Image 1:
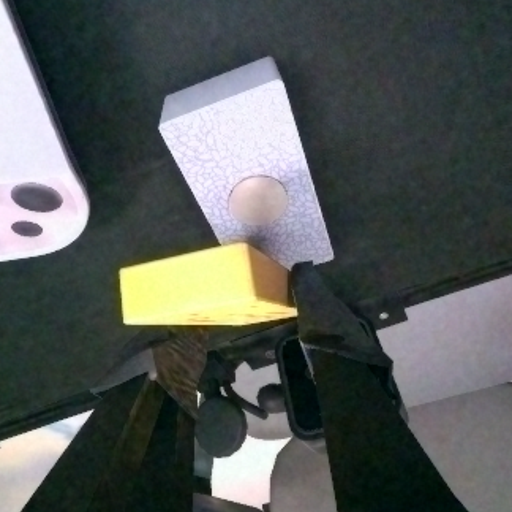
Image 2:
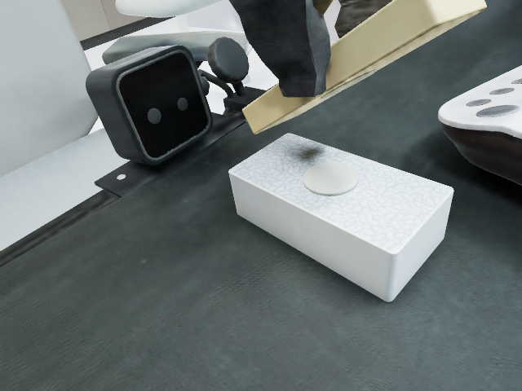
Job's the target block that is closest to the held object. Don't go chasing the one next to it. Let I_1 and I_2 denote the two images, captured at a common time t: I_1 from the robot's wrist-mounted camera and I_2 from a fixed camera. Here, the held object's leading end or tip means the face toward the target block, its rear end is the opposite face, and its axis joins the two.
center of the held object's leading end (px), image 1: (238, 275)
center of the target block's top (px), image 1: (258, 202)
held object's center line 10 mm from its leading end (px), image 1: (245, 314)
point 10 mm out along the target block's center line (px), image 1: (261, 222)
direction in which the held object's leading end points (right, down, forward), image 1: [-0.15, -0.94, 0.31]
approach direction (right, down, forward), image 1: [-0.04, -0.59, 0.81]
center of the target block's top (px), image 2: (330, 176)
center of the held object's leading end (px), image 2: (348, 85)
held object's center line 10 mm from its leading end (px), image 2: (335, 54)
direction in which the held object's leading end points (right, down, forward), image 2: [0.44, 0.89, 0.09]
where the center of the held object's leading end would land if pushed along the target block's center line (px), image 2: (348, 167)
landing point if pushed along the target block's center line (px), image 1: (233, 206)
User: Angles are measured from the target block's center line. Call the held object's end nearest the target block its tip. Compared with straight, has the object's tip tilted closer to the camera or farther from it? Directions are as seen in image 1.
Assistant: Closer to the camera.
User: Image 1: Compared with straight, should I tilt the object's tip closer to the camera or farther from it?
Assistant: Farther from the camera.
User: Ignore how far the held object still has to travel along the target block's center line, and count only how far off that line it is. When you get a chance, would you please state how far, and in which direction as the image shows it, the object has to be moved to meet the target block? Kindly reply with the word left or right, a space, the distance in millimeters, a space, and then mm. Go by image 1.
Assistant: right 8.1 mm
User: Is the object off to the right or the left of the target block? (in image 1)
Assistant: It's off to the left.
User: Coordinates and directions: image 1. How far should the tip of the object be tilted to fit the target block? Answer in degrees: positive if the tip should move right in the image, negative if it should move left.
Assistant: +2°
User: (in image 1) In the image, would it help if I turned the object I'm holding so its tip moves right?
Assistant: Yes
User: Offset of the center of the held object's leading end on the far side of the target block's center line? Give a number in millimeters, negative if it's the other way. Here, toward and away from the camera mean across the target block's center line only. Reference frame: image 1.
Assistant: 0.3
